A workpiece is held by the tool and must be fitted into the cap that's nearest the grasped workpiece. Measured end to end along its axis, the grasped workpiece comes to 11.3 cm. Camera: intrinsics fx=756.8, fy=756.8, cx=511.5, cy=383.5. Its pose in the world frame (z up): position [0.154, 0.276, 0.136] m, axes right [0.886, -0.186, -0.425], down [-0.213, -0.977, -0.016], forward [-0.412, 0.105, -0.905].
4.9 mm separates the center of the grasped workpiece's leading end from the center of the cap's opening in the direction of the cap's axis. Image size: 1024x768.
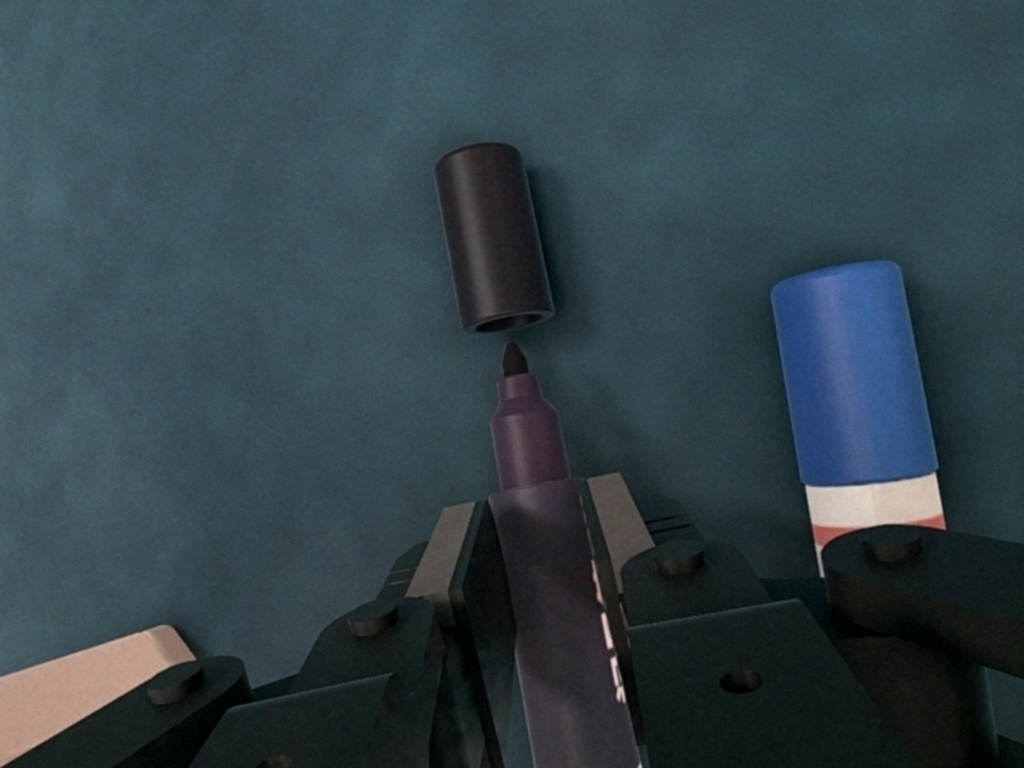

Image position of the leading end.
(510, 342)
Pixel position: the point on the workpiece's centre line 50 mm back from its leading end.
(563, 635)
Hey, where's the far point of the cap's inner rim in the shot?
(509, 329)
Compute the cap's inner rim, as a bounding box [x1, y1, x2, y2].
[475, 314, 541, 331]
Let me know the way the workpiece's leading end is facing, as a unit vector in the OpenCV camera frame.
[-0.17, -0.97, 0.19]
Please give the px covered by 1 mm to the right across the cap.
5.4
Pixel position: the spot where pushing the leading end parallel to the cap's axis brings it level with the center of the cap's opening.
(505, 315)
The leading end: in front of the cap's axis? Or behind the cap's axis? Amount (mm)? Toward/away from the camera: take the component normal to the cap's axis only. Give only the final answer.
In front, 7.8 mm
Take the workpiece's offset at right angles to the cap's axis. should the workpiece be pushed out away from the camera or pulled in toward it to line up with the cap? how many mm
pushed out away from the camera, 7.8 mm
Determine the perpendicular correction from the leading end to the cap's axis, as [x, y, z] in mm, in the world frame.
[-2.9, 0.0, -7.3]
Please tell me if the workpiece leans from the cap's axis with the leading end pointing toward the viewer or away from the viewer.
Away
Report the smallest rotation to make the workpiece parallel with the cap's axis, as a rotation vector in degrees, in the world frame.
[5, 0, -2]
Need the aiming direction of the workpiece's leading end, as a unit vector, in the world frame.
[-0.03, 1.00, -0.08]
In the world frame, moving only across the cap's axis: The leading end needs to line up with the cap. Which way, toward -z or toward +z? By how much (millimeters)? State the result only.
-z, 7.3 mm
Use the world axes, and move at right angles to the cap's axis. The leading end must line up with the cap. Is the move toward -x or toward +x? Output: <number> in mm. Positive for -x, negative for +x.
+2.9
